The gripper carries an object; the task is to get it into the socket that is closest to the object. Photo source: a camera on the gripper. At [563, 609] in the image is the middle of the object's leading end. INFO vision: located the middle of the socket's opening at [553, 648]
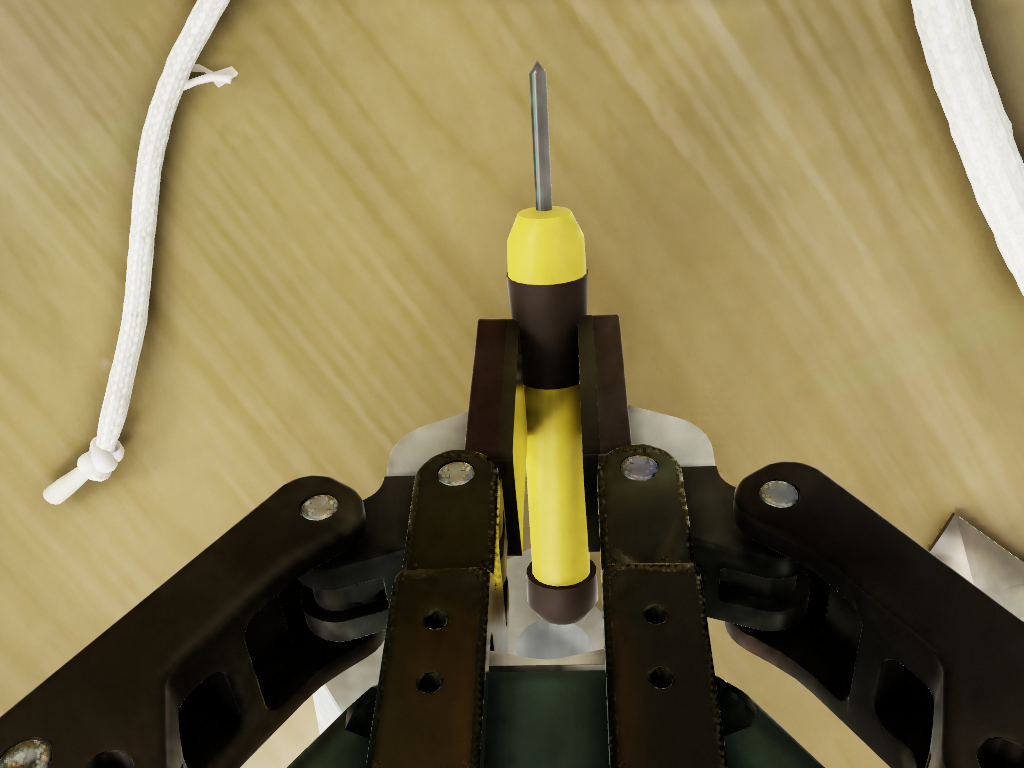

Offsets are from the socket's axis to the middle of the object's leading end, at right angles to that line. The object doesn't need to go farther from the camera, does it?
No, it doesn't.
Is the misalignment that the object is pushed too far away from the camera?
Yes
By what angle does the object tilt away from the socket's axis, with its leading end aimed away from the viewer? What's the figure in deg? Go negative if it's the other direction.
-16
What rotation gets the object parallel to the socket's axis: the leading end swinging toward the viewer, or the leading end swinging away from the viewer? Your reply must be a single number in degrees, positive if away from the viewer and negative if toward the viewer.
16
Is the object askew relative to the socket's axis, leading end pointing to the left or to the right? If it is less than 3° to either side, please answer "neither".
right
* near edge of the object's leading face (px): [561, 628]
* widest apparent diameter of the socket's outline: 76 px
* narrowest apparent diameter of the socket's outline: 61 px
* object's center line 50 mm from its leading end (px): [552, 374]
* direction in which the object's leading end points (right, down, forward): [0.06, 0.92, 0.38]
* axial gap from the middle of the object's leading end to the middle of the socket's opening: 9.3 mm
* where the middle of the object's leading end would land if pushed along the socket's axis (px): [561, 640]
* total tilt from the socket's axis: 16°
